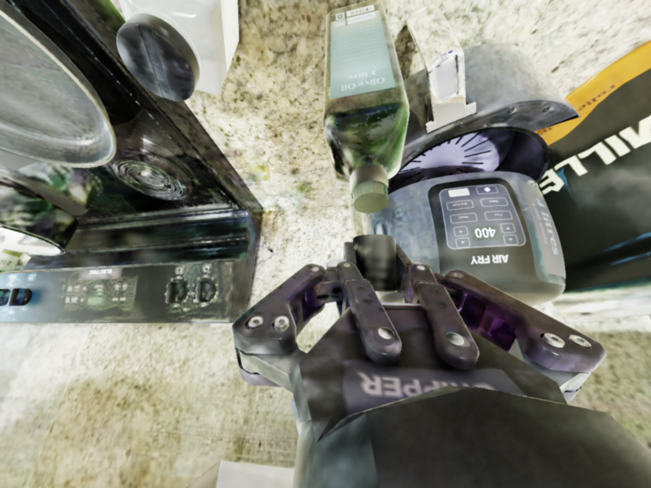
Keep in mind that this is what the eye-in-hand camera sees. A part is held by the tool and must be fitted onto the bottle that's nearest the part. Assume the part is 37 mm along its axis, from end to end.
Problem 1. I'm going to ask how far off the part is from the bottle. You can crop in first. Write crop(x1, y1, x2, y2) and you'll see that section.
crop(290, 170, 470, 350)
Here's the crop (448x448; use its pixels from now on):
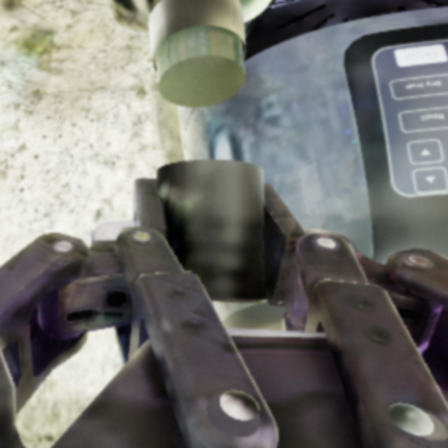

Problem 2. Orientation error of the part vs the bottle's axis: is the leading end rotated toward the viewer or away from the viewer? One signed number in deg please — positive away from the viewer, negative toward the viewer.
-14

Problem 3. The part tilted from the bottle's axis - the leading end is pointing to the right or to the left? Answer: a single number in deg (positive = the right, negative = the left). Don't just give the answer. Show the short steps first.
Leading end at [208, 172]
30 mm back along its center line: [208, 274]
If it were straight, that would be at [217, 270]
The difference has a component of 10.0 px to the left
At about 3.67 px/mm, that's 10.0 / 3.67 = 2.7 mm
Its back end leans asin(2.7 / 30) = 5° that way, so its leading end points to the right
So: 5

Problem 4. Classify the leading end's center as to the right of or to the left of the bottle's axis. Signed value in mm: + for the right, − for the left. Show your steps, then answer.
Leading end at [208, 172], bottle at [201, 83]
Gap along the axis ≈ 31.8 mm
Pushed straight on, it lands at [200, 84]
Its miss has a component of 0.7 px to the left
Scale that way ≈ 3.17 px/mm
Offset = 0.7 / 3.17 = 0.2 mm
So: -0.2
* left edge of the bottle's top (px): [158, 89]
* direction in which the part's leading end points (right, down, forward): [0.05, -0.98, 0.20]
